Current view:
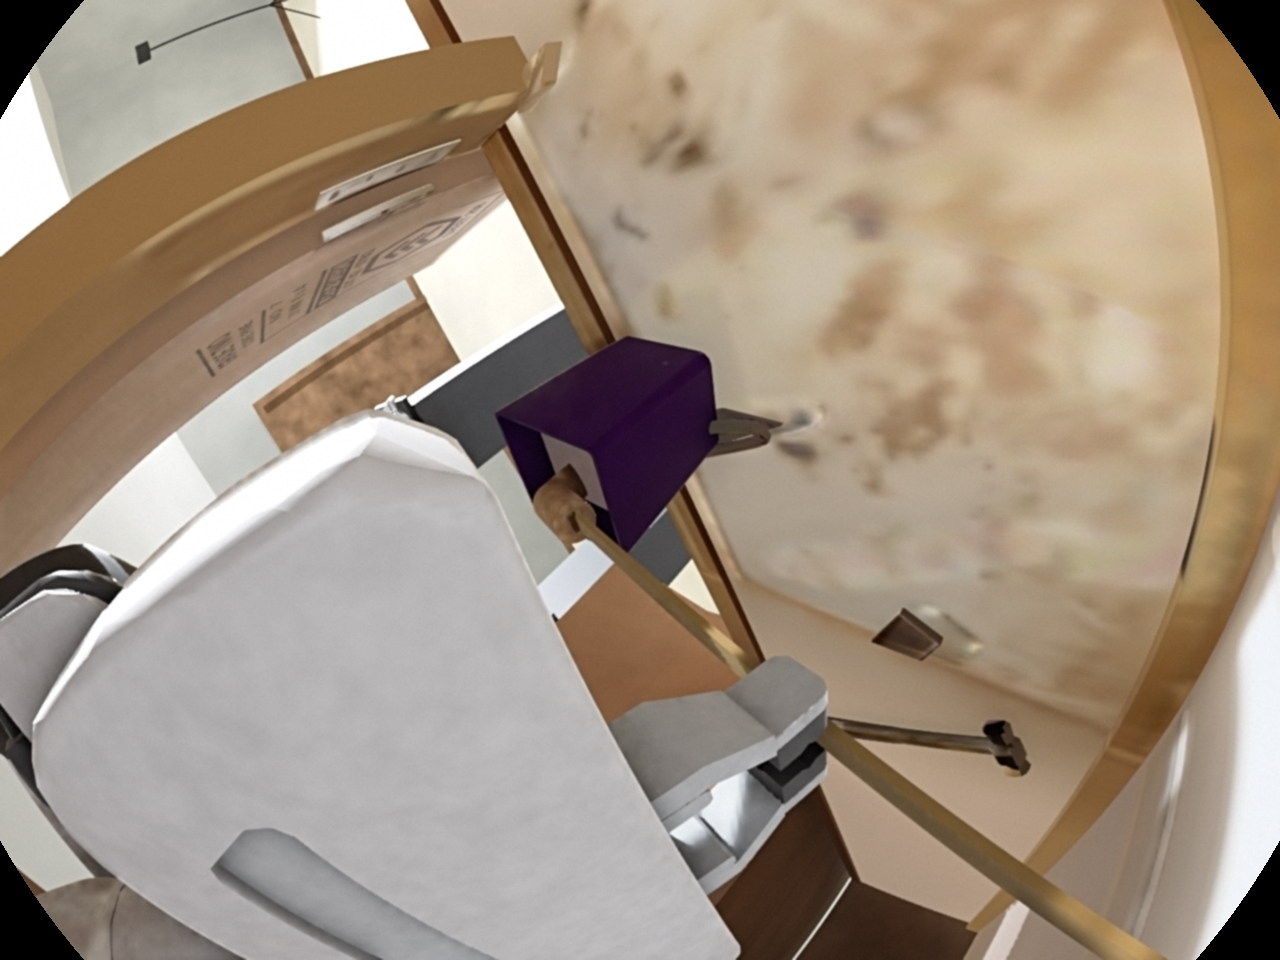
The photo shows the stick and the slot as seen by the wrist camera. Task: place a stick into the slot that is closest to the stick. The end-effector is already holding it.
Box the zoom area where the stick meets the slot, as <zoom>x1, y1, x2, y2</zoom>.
<zoom>530, 450, 630, 550</zoom>
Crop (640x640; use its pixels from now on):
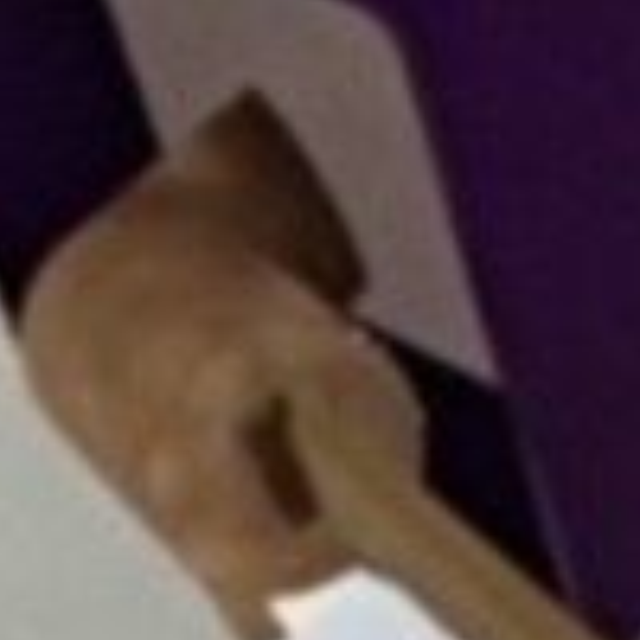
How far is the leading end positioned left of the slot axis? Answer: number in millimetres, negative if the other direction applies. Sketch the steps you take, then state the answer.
Leading end at (324, 461), slot at (288, 463)
Gap along the axis ≈ 12.0 mm
Pushed straight in, it lands at (267, 411)
Its miss has a component of 18.3 px left
Scale that way ≈ 12.36 px/mm
Offset = 18.3 / 12.36 = 1.5 mm
=> 1.5
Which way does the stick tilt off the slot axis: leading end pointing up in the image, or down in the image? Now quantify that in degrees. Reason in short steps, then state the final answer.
Leading end at (324, 461)
20 mm back along its center line: (432, 560)
If it were straight, that would be at (432, 556)
The difference has a component of 4.4 px down in the image
At about 13.6 px/mm, that's 4.4 / 13.6 = 0.3 mm
Its back end leans asin(0.3 / 20) = 1° that way, so its leading end points up in the image
=> Up, 1°
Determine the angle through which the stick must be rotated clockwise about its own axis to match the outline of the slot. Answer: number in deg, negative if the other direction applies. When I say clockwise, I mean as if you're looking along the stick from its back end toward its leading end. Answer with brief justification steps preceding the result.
Across its leading end, its midline runs from (306, 470) to (342, 452)
Matched to the slot, that would run from (308, 473) to (341, 450)
So it's rolled about 8° clockwise
=> -8
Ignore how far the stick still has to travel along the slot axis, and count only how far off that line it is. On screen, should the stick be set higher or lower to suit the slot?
lower
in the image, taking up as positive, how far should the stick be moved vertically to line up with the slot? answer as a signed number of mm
-4.5 mm
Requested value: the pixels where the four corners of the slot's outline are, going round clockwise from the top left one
(230, 426), (282, 392), (344, 499), (294, 534)
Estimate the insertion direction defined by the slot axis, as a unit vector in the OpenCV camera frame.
[-0.46, -0.25, 0.85]
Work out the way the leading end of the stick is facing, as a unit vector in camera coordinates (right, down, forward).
[-0.47, -0.26, 0.84]
